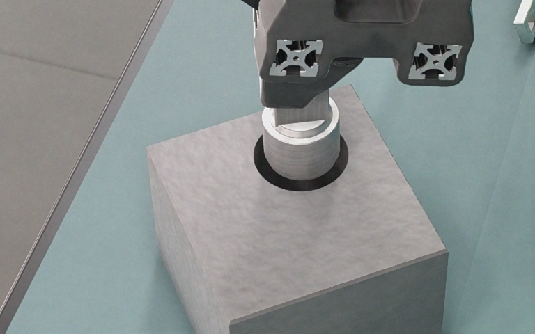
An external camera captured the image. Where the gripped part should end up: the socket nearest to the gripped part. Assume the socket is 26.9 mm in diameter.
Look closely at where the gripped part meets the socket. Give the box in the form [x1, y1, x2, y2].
[190, 60, 370, 240]
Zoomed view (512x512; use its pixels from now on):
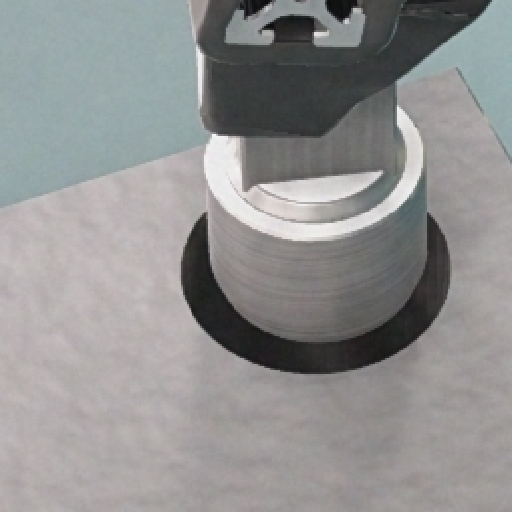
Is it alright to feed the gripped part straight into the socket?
Yes. It's lined up and straight, so slide it straight in.
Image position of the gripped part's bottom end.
(319, 269)
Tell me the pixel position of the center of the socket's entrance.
(315, 269)
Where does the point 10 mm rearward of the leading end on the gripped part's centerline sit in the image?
(316, 202)
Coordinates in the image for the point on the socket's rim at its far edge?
(314, 167)
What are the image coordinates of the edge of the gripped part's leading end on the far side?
(318, 193)
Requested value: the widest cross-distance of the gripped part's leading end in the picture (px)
206
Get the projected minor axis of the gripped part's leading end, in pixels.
154
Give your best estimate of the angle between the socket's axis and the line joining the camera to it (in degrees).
40.4
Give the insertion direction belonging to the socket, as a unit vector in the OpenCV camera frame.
[0.02, 0.64, 0.77]
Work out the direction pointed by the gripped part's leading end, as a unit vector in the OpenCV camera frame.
[0.04, 0.65, 0.76]
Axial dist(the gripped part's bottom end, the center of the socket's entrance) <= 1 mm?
yes
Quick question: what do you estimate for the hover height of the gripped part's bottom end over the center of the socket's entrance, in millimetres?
0.3
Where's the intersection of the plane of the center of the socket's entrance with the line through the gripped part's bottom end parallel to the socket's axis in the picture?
(319, 271)
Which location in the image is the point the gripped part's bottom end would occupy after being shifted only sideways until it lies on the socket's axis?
(315, 267)
